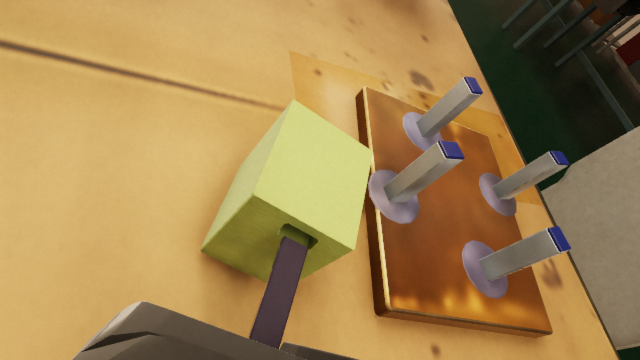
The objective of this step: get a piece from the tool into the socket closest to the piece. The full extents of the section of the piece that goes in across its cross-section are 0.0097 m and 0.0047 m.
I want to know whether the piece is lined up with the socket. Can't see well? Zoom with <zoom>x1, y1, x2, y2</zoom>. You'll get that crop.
<zoom>210, 190, 370, 350</zoom>
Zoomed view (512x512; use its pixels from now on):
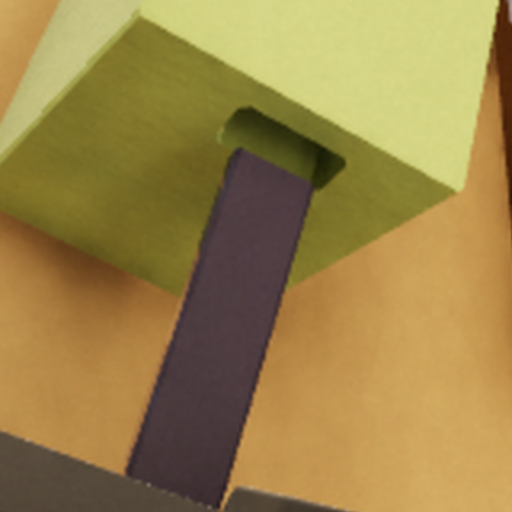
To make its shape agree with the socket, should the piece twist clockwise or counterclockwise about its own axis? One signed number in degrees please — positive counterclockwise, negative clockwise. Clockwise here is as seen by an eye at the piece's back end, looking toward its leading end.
-3
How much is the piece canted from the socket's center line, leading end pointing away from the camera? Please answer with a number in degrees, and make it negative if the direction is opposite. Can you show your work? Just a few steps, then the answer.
If it were straight, the piece would be seen about 60° from end-on
It's seen about 63° from end-on
Its back end leans 63 - 60 = 3° away from the camera, so its leading end points towards the camera
So: -3
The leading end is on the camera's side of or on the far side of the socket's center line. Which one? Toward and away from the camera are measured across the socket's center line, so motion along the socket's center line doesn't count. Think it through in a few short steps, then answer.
Leading end at [272, 169], socket at [280, 150]
Gap along the axis ≈ 3.8 mm
Pushed straight in, it lands at [282, 138]
Its miss has a component of 12.0 px towards the camera
Scale that way ≈ 5.07 px/mm
Offset = 12.0 / 5.07 = 2.4 mm
So: Camera's side
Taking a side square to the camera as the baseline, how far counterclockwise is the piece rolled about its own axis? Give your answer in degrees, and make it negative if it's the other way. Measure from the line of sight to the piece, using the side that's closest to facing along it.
-18
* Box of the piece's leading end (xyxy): [230, 143, 315, 194]
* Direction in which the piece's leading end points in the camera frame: [0.24, -0.76, 0.60]
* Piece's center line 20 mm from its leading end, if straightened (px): [216, 354]
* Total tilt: 3°
